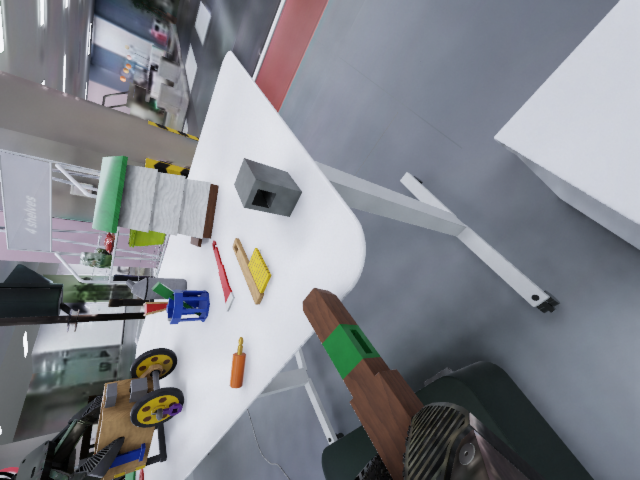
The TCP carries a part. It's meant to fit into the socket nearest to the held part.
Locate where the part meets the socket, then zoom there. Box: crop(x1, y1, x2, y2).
crop(180, 130, 430, 380)
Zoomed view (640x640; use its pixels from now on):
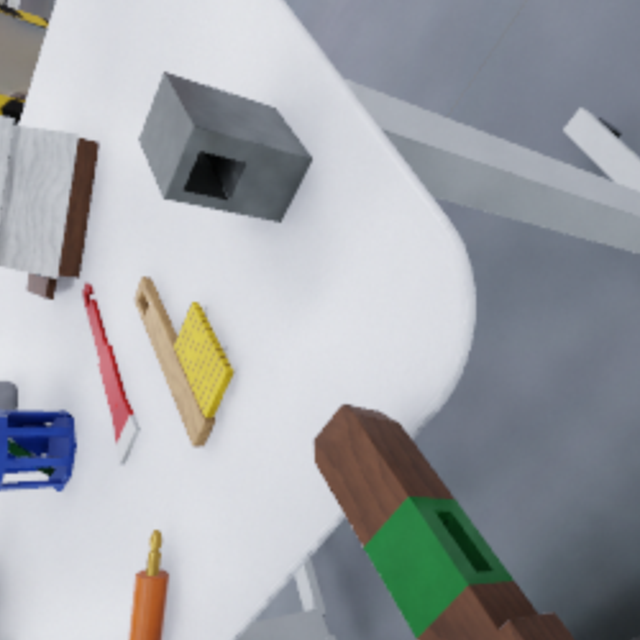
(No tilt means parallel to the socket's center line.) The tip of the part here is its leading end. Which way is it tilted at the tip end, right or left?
left
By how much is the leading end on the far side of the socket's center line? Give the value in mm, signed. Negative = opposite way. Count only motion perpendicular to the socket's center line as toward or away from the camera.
-0.2
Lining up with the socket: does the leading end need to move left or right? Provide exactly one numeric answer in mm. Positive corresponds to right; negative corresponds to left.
0.2
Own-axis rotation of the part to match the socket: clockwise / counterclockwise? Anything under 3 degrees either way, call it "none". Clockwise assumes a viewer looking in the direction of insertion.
counterclockwise
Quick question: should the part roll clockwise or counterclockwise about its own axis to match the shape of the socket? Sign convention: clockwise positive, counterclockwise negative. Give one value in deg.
-12
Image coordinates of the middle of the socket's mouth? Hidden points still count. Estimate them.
x=215, y=176
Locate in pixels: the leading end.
x=346, y=425
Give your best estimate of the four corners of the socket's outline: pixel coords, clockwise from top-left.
x=199, y=151, x=247, y=163, x=229, y=200, x=182, y=190
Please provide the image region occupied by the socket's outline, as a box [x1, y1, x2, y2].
[182, 151, 247, 200]
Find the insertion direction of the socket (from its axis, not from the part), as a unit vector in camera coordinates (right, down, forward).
[-0.42, -0.63, 0.65]
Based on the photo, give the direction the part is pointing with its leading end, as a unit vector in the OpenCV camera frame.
[-0.48, -0.58, 0.66]
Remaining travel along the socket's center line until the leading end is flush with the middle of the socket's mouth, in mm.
116.3 mm
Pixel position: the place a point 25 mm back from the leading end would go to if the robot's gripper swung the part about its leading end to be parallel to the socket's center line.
x=392, y=510
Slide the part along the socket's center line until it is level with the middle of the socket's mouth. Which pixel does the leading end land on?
x=214, y=176
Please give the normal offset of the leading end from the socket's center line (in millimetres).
0.3 mm
